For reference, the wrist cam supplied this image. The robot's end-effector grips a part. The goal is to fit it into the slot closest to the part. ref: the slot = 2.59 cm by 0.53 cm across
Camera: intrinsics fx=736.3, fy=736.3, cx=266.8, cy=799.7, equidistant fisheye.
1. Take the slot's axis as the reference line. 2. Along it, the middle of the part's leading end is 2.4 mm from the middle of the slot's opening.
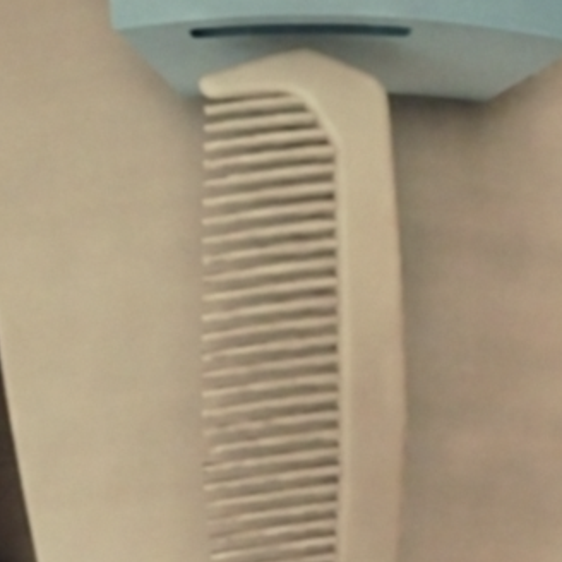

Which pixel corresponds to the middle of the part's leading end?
[300, 50]

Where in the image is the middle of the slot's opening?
[300, 28]

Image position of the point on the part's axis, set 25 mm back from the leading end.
[300, 225]

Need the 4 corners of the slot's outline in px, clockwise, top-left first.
[186, 29], [414, 27], [408, 37], [192, 39]

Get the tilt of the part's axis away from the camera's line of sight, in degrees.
71

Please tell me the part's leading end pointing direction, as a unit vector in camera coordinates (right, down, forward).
[0.00, -0.78, -0.63]

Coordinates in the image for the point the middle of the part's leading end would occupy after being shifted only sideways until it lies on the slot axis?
[301, 45]

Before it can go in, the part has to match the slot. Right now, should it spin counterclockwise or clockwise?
counterclockwise

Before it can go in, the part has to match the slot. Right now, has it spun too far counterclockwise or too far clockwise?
clockwise

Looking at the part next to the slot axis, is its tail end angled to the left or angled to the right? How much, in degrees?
1 degree left

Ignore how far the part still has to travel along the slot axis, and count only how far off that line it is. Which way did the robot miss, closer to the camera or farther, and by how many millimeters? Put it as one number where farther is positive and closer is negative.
+3 mm

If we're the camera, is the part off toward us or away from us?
away from us

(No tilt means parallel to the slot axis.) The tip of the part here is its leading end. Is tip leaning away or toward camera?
away

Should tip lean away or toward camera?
toward
